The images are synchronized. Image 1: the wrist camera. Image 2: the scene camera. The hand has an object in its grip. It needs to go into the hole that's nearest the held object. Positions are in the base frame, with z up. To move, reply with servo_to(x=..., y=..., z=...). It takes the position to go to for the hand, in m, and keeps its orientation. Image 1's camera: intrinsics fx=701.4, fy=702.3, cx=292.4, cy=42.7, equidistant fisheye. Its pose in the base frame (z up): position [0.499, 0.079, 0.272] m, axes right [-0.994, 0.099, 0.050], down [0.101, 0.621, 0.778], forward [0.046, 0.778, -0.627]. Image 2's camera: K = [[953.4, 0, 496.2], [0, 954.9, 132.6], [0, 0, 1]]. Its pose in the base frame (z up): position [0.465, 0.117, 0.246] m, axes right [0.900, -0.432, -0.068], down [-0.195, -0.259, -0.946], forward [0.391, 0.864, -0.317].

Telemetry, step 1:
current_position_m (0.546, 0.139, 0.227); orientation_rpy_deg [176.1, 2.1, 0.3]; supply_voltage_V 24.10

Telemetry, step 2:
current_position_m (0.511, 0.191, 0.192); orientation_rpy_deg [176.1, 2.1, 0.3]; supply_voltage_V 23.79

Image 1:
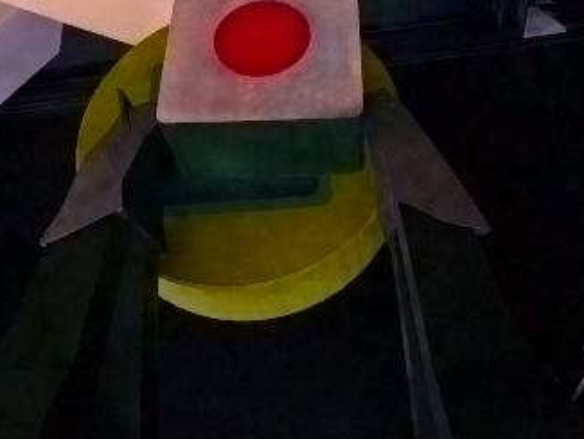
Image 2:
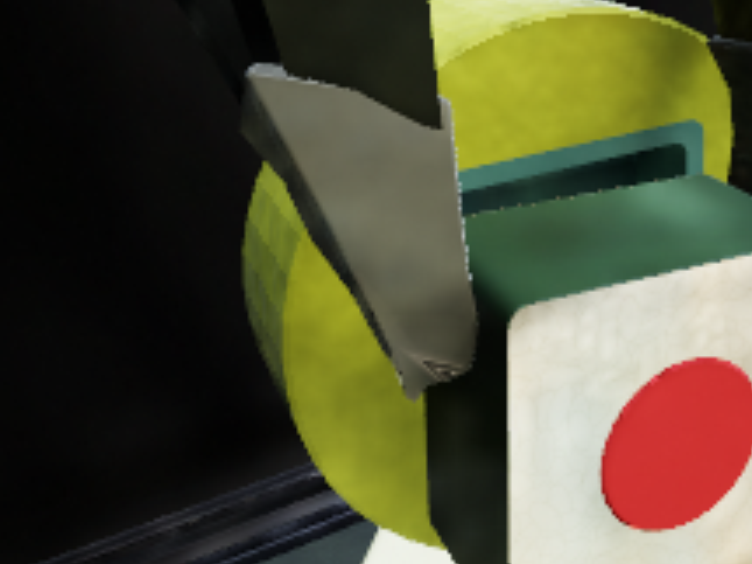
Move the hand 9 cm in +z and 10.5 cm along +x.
servo_to(x=0.616, y=0.191, z=0.282)
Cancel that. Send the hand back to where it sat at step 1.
servo_to(x=0.546, y=0.139, z=0.227)
